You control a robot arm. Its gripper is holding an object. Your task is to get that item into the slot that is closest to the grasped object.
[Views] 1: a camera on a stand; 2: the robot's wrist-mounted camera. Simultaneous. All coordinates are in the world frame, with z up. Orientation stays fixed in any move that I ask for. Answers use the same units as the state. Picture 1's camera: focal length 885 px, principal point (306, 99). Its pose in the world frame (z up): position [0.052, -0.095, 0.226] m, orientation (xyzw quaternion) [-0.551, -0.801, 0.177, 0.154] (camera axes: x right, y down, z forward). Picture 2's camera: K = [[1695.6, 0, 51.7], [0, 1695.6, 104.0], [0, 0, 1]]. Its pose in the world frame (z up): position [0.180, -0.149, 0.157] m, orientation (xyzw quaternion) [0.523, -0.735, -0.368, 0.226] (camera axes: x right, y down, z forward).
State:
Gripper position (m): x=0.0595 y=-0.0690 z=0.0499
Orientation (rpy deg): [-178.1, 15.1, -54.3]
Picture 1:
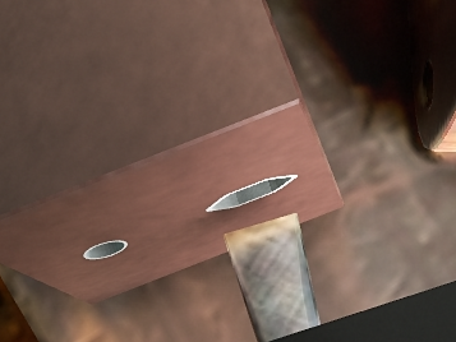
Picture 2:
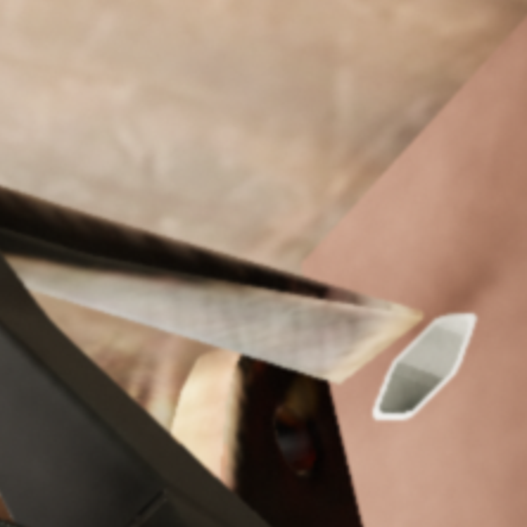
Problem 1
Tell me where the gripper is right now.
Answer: x=0.0595 y=-0.0690 z=0.0499

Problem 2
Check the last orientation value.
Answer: [-178.1, 15.1, -54.3]

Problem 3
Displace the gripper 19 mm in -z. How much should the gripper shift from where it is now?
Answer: x=0.0000 y=0.0000 z=-0.0190
